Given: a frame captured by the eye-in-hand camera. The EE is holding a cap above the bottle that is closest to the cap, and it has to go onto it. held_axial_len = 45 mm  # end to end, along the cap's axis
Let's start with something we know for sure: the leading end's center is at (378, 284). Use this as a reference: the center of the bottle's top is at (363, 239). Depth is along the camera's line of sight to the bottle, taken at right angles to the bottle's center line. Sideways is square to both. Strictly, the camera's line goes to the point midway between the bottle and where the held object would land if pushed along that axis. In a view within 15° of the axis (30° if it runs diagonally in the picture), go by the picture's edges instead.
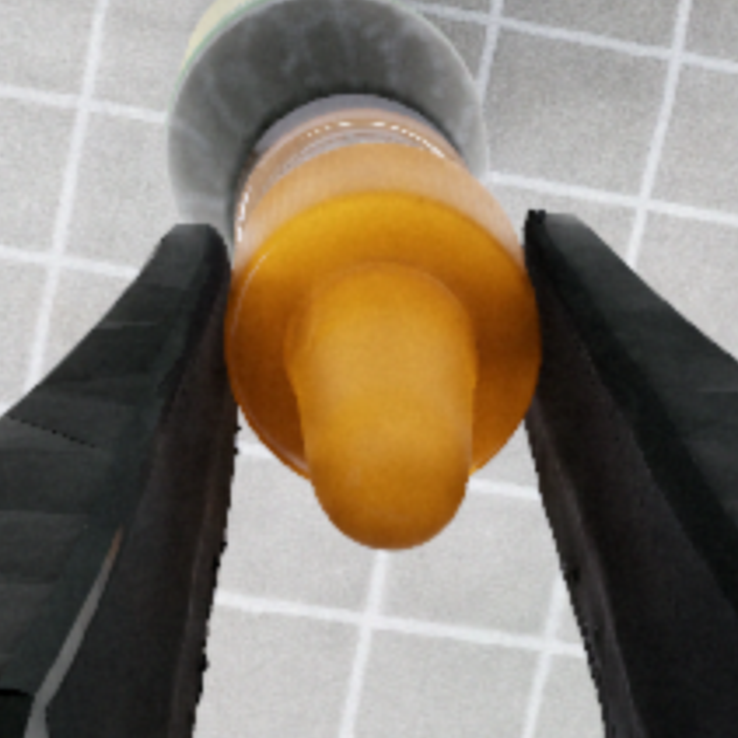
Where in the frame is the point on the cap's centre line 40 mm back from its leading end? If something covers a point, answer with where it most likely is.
(389, 468)
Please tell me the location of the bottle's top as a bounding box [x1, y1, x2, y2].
[259, 136, 466, 342]
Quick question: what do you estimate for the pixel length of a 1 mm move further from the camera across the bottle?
7.9
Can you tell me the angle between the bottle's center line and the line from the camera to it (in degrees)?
18 degrees
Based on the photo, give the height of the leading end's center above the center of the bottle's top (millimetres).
17.5 mm
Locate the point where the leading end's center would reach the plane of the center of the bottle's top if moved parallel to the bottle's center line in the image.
(360, 237)
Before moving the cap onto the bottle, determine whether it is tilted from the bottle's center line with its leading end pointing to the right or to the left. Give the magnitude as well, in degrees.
Right, 6 degrees
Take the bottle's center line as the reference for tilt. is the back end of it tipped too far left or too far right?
left
